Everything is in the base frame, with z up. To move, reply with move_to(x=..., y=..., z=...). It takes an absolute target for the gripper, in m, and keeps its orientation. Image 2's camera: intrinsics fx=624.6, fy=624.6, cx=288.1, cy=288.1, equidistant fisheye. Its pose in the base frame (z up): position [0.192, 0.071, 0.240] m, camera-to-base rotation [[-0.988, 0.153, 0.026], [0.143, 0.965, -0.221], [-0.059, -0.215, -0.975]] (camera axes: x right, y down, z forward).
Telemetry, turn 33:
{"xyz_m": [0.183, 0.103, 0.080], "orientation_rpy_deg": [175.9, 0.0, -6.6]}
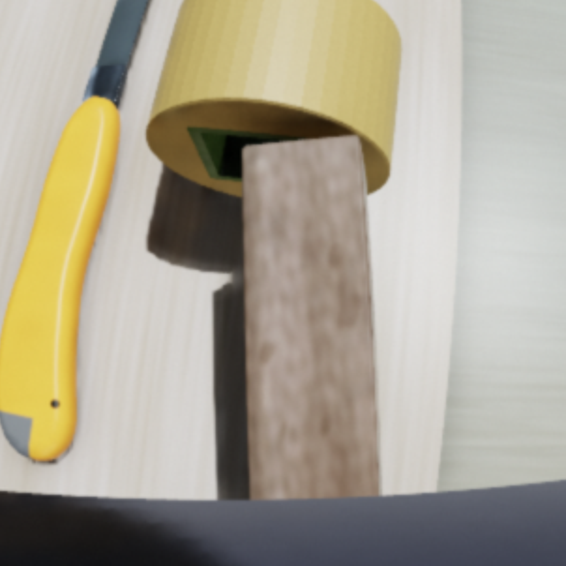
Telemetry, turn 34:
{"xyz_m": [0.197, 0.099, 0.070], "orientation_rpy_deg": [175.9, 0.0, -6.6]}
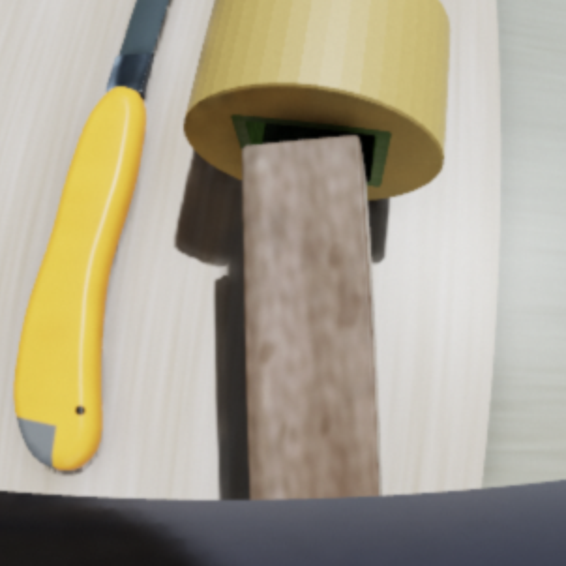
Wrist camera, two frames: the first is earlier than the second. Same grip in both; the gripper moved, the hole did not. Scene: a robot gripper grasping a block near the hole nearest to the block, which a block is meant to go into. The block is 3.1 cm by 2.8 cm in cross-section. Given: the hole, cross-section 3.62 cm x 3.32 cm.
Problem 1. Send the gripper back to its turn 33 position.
move_to(x=0.183, y=0.103, z=0.080)
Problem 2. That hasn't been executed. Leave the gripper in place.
move_to(x=0.197, y=0.099, z=0.070)
